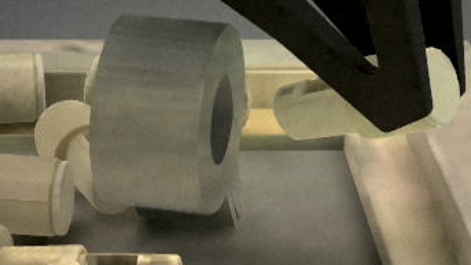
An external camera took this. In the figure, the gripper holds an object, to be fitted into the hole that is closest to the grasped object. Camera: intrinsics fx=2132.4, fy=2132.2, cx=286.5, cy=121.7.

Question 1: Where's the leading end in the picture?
(288, 113)
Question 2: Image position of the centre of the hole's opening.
(222, 119)
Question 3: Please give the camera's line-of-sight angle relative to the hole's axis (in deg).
76.6
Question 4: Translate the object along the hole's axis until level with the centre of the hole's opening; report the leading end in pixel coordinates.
(234, 107)
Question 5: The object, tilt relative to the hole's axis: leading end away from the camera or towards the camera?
away
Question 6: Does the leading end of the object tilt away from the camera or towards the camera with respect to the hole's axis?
away
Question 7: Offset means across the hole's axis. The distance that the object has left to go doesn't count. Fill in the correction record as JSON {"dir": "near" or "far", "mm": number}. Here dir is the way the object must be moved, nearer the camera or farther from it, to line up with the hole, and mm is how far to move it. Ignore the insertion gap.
{"dir": "near", "mm": 11.6}
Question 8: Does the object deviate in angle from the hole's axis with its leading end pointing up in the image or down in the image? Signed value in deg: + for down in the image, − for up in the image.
13.1
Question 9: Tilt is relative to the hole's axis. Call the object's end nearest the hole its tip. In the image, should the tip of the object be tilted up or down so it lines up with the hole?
up
